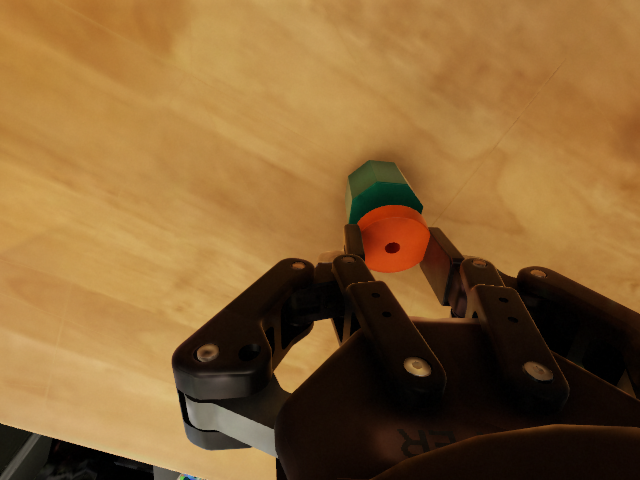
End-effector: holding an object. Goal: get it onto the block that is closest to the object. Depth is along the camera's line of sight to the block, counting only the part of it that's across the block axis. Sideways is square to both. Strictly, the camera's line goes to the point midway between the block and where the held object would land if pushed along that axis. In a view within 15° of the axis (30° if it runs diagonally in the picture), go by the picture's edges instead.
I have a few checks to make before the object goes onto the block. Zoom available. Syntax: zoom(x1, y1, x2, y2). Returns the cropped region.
zoom(300, 160, 470, 330)
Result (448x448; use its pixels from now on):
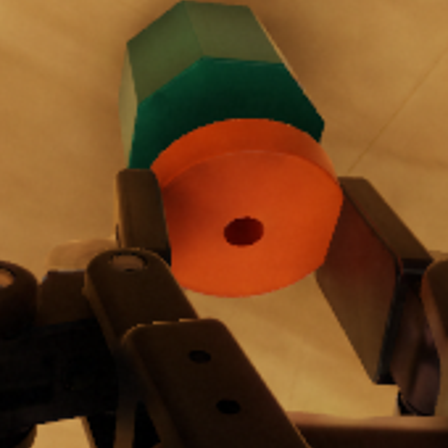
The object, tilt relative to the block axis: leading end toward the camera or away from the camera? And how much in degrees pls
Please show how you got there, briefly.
If it were straight, the object would be seen about 31° from end-on
It's seen about 41° from end-on
Its rear end leans 41 - 31 = 10° away from the camera, so its leading end points toward the camera
So: Toward, 10°
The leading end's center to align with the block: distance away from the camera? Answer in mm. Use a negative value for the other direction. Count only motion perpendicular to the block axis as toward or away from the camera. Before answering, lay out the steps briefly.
Leading end at (236, 195), block at (224, 149)
Gap along the axis ≈ 10.4 mm
Pushed straight on, it lands at (227, 170)
Its miss has a component of 20.6 px away from the camera
Scale that way ≈ 4.41 px/mm
Offset = 20.6 / 4.41 = 4.7 mm
So: -4.7
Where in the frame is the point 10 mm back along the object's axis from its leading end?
(243, 230)
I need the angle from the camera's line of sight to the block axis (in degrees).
28°
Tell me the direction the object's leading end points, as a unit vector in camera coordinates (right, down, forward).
[0.02, -0.66, 0.75]
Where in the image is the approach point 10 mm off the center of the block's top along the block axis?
(232, 172)
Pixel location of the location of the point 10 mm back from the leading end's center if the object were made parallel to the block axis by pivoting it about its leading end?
(245, 221)
